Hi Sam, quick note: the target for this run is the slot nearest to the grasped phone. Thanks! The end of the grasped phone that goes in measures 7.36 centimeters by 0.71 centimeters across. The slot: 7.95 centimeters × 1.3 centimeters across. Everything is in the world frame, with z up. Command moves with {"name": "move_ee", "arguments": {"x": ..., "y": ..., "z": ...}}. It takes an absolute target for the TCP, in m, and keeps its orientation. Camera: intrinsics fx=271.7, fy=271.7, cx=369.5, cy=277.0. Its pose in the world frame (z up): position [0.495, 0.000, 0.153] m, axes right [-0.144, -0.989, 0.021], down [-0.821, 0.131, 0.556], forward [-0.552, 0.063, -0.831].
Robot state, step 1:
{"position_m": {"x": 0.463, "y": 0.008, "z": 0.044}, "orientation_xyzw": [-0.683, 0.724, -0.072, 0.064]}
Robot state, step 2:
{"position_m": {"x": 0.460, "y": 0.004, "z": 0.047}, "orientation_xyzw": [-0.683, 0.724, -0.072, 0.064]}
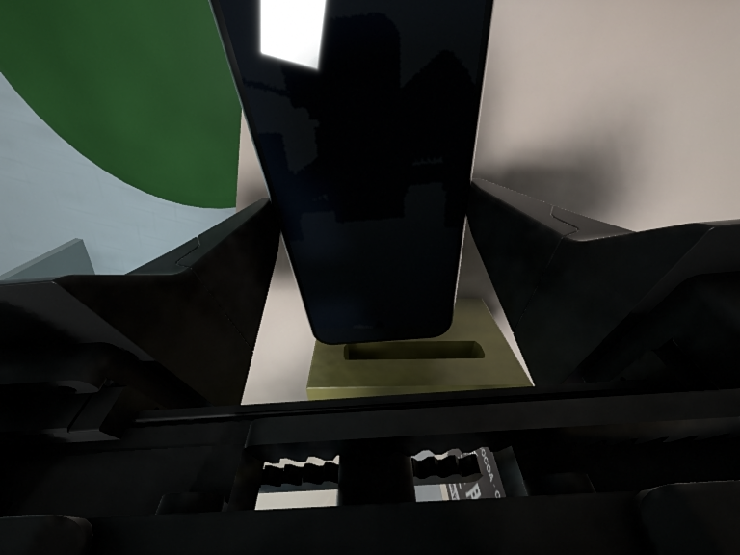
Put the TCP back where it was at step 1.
{"name": "move_ee", "arguments": {"x": 0.463, "y": 0.008, "z": 0.044}}
